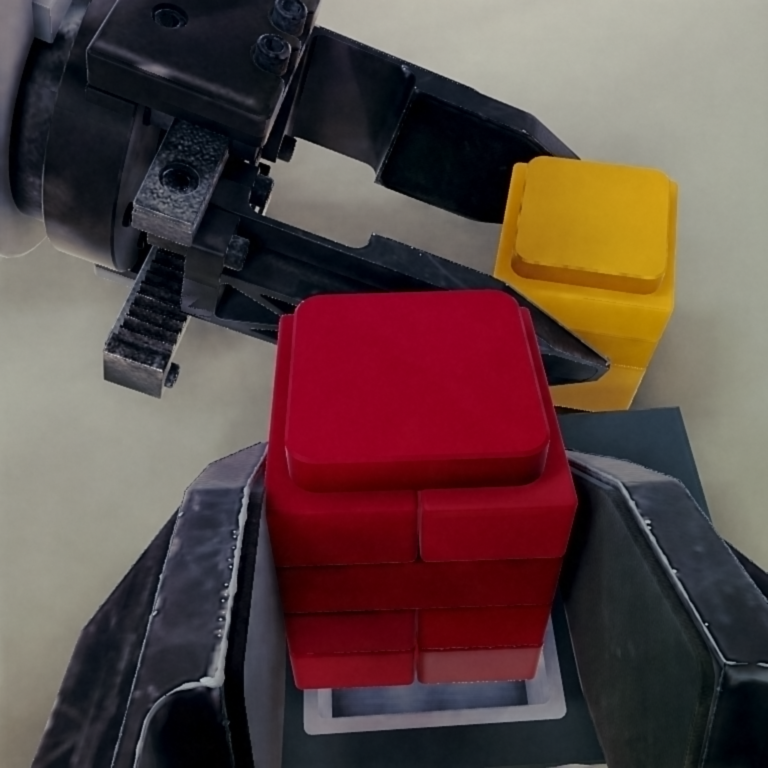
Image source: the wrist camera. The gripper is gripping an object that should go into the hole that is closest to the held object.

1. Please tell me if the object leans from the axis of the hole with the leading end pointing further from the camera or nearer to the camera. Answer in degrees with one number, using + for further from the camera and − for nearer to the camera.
-15
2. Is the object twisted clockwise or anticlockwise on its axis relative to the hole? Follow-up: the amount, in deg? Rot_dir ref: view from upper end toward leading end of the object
clockwise, 1 degree
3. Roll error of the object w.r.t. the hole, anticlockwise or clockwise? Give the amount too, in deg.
clockwise, 1 degree
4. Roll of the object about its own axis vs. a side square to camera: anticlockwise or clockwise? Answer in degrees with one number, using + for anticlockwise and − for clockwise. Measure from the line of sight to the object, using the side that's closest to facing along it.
+4
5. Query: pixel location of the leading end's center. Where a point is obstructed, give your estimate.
(409, 582)
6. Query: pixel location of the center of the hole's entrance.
(424, 596)
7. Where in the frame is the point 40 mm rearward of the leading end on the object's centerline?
(411, 386)
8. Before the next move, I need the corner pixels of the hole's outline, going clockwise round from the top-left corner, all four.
(315, 503), (517, 490), (550, 703), (318, 719)
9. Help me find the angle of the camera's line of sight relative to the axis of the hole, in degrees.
16 degrees
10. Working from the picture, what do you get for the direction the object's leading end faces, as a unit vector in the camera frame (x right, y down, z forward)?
[0.01, 0.72, 0.69]
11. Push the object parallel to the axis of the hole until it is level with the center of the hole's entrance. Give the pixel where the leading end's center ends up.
(409, 595)
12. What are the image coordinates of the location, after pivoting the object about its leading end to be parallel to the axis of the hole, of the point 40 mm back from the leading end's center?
(405, 464)
